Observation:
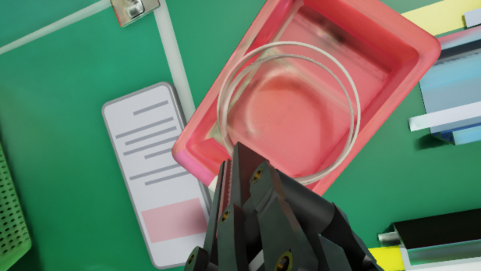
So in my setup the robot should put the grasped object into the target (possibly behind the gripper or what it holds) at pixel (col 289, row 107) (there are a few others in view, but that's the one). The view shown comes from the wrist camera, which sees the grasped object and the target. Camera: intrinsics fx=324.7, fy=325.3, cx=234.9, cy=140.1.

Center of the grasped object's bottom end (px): (286, 118)
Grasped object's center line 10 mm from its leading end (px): (282, 121)
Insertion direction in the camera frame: [0.26, -0.14, 0.95]
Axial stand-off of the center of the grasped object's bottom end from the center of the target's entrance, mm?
Hard to tell when looking along the axis: roughly 1 to 22 mm. A side view would help.
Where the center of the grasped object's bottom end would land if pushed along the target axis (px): (288, 117)
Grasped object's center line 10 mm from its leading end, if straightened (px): (283, 120)
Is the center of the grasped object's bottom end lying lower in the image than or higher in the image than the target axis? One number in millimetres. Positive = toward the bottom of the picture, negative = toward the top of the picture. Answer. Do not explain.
+6.0
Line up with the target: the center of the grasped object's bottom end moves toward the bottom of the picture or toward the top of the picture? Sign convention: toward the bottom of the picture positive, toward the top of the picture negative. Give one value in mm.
-6.0
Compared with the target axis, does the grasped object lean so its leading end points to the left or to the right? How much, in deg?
Right, 3.3°
